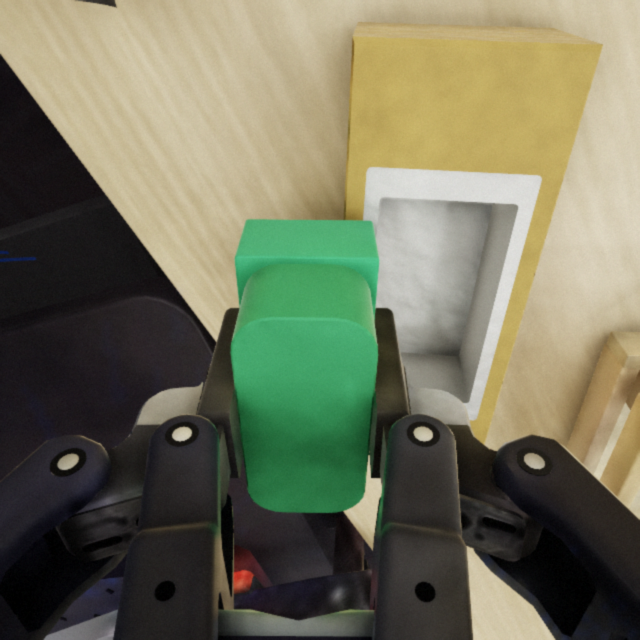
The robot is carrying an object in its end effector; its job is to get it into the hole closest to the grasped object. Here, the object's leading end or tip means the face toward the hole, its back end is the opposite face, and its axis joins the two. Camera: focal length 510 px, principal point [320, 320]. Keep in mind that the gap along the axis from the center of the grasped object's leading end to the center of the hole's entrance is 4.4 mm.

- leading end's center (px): [309, 324]
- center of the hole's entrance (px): [429, 312]
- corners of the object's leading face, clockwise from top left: [244, 219], [373, 220], [359, 405], [260, 404]
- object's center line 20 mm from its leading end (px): [307, 372]
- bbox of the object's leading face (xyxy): [244, 219, 373, 405]
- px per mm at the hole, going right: 3.7
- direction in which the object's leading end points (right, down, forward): [0.01, -0.59, 0.81]
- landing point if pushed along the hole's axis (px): [311, 315]
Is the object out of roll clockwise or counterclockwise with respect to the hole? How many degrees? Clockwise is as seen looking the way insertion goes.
1° counterclockwise
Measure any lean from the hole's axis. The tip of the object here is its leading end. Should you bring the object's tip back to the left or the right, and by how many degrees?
The right, 5°
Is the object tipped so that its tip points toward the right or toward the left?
Its tip points toward the left.
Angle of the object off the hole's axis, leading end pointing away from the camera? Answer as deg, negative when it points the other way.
-2
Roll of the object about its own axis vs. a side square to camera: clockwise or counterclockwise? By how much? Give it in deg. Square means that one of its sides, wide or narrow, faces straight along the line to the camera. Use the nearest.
2° counterclockwise
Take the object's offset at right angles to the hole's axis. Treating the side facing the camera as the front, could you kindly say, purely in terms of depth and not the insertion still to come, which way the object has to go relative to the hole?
Toward the front
